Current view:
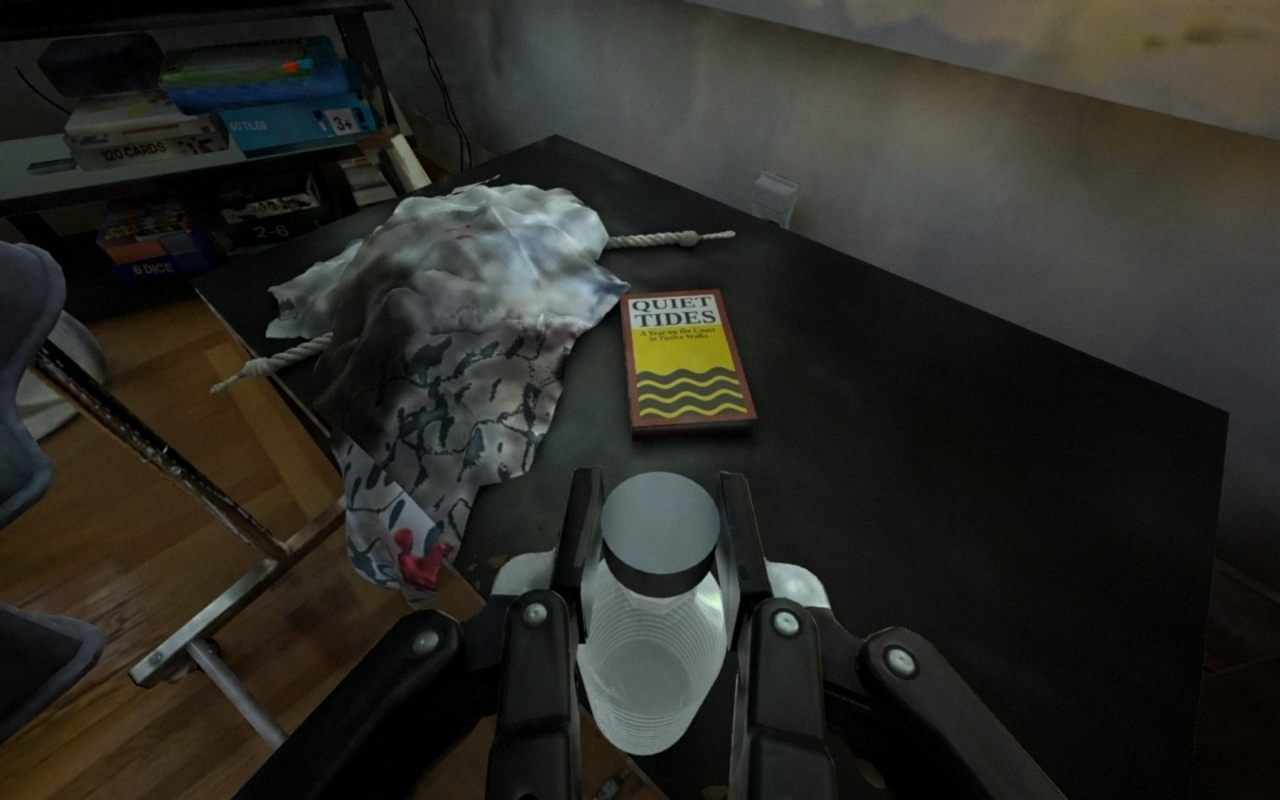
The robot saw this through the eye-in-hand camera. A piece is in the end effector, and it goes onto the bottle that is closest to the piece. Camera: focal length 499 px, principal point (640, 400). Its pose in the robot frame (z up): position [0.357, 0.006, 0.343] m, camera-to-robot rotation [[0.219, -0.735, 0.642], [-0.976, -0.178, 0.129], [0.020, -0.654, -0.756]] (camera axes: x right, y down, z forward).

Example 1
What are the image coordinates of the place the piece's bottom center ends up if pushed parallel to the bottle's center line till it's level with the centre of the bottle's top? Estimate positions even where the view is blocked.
(655, 575)

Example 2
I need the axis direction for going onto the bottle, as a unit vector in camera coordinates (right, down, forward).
[-0.02, 0.65, 0.76]

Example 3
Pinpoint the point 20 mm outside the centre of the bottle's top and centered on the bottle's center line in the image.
(660, 532)

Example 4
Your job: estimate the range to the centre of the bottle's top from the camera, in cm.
15.9 cm

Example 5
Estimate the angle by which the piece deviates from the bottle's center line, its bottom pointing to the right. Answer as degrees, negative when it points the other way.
1.6

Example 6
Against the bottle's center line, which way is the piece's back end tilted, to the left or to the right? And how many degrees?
Left, 1.6°

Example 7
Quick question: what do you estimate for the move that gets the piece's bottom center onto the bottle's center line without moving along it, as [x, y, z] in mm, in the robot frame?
[3.8, 0.2, 0.0]

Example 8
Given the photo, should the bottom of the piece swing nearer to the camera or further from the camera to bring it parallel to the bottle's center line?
Further

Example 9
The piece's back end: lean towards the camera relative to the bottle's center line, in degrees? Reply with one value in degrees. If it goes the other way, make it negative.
-6.2

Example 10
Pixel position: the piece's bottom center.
(658, 544)

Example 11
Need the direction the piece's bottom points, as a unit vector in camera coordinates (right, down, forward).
[0.00, 0.73, 0.68]

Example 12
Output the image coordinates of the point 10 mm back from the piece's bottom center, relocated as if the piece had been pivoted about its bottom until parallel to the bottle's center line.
(660, 526)

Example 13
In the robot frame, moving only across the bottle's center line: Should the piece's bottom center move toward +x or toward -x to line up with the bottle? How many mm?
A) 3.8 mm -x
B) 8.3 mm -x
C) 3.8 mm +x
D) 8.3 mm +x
C

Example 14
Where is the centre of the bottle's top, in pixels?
(657, 562)

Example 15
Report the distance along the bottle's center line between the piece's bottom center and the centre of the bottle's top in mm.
21.0 mm

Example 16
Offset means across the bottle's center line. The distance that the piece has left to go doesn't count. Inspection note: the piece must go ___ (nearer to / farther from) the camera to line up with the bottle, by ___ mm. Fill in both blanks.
Farther from, 3.8 mm

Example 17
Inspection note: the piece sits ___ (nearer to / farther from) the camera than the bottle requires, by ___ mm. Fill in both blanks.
Nearer to, 3.8 mm

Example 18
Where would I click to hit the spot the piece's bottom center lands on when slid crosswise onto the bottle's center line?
(660, 531)

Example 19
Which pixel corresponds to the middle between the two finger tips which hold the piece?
(660, 493)
